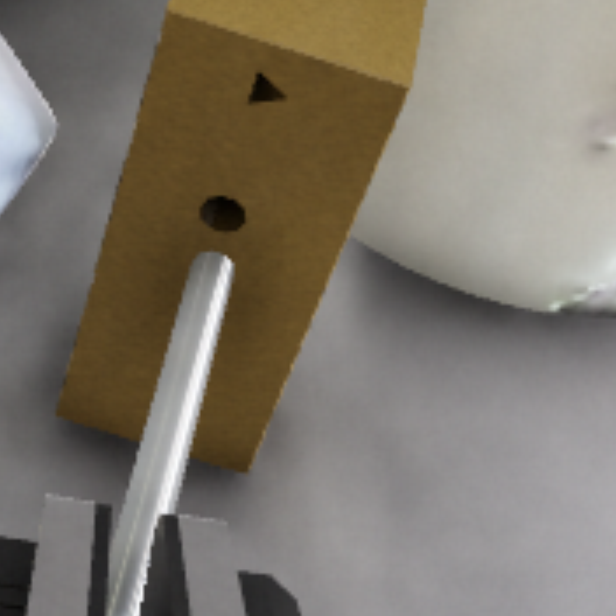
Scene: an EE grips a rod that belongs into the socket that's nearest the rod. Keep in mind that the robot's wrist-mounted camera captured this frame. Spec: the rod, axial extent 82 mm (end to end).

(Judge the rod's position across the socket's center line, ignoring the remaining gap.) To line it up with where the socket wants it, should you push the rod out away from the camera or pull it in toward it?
Pull in
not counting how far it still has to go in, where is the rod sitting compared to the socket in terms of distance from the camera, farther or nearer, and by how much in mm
farther, 5 mm
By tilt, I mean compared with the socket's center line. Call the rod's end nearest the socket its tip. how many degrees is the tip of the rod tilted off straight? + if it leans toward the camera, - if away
-2°
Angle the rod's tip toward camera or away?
toward
